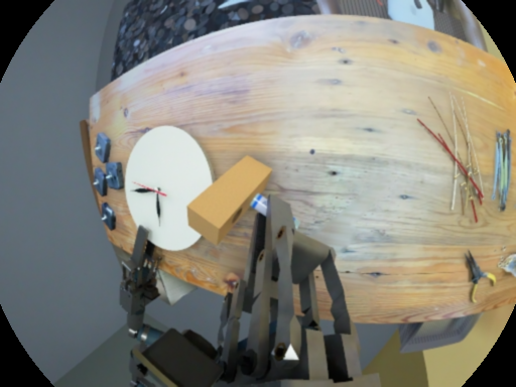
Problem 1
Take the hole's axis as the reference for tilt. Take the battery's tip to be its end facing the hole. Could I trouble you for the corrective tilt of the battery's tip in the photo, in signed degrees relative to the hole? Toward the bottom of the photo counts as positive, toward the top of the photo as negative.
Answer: +2°
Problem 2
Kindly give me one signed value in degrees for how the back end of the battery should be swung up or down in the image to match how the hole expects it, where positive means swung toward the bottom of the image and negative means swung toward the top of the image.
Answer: -2°
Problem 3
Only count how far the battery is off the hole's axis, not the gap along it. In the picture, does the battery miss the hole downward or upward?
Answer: It misses upward in the picture.
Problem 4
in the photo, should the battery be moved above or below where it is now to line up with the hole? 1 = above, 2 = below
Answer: 2
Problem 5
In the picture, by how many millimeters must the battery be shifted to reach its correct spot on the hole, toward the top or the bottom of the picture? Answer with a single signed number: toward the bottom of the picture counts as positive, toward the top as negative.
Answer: +21.7 mm
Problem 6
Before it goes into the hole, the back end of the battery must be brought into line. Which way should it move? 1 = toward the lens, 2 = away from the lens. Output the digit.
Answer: 1
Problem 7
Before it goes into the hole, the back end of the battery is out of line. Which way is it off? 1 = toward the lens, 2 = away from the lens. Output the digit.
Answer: 2
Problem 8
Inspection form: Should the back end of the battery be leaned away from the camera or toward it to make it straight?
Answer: The back end should be leaned 6° toward the camera.
